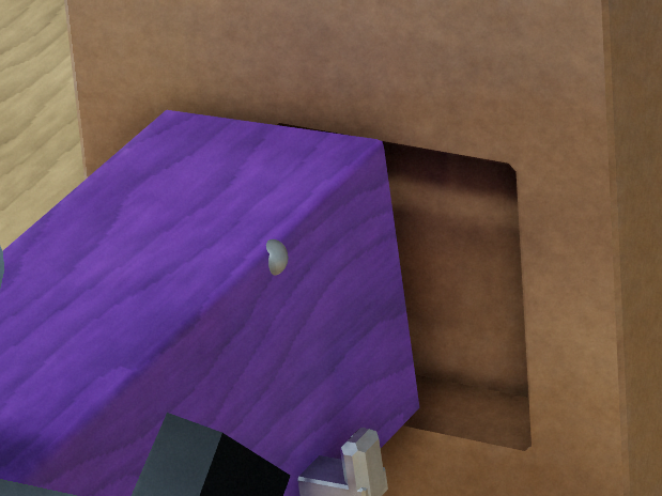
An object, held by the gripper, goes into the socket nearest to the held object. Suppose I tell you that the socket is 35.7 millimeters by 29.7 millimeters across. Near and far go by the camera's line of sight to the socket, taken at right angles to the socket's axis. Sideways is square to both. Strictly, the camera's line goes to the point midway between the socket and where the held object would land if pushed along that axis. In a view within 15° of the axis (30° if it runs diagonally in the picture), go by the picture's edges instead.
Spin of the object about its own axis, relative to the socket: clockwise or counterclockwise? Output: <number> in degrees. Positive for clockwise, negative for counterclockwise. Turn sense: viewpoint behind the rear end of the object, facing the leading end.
-3
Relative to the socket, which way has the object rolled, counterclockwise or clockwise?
Counterclockwise
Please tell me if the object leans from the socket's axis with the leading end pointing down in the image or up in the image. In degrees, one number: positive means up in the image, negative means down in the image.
1
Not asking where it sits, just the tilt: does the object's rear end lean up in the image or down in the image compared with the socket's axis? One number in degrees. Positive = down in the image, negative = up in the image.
1
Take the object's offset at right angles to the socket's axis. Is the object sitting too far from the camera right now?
Yes
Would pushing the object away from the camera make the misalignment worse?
Yes
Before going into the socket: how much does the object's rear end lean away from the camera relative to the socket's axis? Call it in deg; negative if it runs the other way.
2
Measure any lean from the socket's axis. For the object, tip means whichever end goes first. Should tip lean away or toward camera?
away
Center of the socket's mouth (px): [402, 287]
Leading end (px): [294, 258]
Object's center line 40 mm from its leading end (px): [103, 440]
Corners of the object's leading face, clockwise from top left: [163, 105], [386, 136], [423, 410], [208, 372]
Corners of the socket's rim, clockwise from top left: [272, 121], [515, 164], [532, 452], [297, 403]
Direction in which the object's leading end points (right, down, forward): [0.48, -0.49, 0.72]
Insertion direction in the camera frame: [0.47, -0.47, 0.75]
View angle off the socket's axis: 40 degrees
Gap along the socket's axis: 5 mm
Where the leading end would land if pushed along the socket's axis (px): [314, 240]
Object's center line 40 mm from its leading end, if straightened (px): [107, 430]
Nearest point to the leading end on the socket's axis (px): [383, 306]
